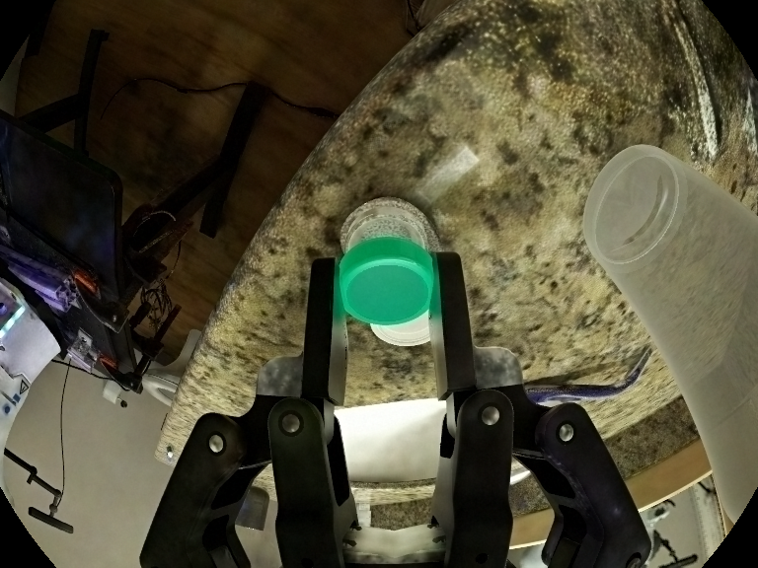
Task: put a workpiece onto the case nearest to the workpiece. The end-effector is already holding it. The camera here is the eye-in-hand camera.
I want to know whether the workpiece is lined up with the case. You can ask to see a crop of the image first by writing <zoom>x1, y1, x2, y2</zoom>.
<zoom>320, 160, 490, 330</zoom>
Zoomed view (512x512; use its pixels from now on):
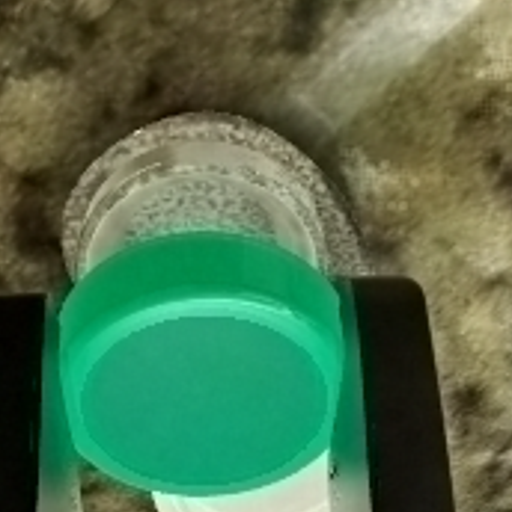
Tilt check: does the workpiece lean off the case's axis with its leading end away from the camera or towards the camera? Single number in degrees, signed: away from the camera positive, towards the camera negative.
-4
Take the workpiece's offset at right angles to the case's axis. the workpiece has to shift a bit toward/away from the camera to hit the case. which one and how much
toward, 4.1 mm
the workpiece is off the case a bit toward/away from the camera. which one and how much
away, 4.1 mm
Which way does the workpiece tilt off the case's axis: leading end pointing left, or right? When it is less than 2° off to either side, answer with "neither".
neither
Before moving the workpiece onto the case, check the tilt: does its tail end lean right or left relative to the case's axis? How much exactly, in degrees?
right, 1°
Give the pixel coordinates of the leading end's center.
(202, 349)
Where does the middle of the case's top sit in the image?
(201, 275)
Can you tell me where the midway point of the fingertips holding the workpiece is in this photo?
(201, 337)
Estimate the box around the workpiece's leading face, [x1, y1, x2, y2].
[54, 229, 350, 446]
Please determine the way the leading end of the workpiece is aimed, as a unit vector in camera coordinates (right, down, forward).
[0.00, -0.70, 0.71]
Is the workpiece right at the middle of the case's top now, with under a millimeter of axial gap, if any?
no
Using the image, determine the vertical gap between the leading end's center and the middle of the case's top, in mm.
7.9 mm
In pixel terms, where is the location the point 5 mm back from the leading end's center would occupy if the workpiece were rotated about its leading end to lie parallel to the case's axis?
(202, 381)
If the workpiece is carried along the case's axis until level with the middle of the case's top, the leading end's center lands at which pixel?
(202, 305)
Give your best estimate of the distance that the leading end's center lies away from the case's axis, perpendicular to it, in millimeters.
4.1 mm
